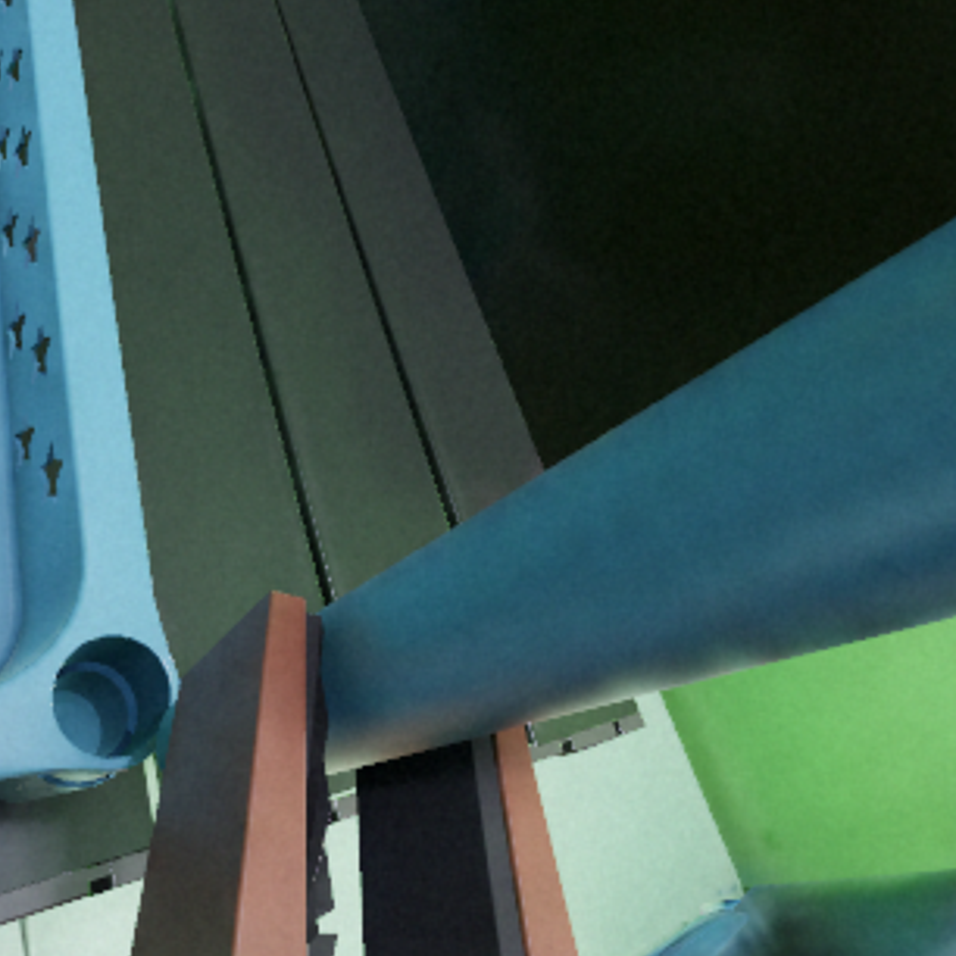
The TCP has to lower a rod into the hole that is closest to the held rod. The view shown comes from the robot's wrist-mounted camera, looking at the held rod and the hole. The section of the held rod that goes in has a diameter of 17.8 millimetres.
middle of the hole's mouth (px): [114, 694]
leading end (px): [205, 745]
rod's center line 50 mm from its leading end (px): [372, 673]
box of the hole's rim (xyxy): [52, 635, 170, 757]
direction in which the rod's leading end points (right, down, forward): [-0.53, 0.46, 0.71]
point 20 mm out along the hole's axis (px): [156, 663]
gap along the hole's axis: 5 mm
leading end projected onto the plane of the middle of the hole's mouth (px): [194, 750]

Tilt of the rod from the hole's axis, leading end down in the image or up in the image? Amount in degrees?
up, 1 degree

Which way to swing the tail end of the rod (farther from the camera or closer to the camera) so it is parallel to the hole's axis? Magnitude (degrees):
0 degrees

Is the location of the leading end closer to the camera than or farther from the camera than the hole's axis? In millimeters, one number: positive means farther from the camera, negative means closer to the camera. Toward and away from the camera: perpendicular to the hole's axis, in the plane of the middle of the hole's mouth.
8

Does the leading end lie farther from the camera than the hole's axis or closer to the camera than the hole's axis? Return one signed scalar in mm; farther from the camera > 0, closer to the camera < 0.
8

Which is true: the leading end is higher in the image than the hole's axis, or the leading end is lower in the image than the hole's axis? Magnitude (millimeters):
lower, 14 mm

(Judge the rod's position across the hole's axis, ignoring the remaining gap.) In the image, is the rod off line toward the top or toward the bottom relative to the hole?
Toward the bottom
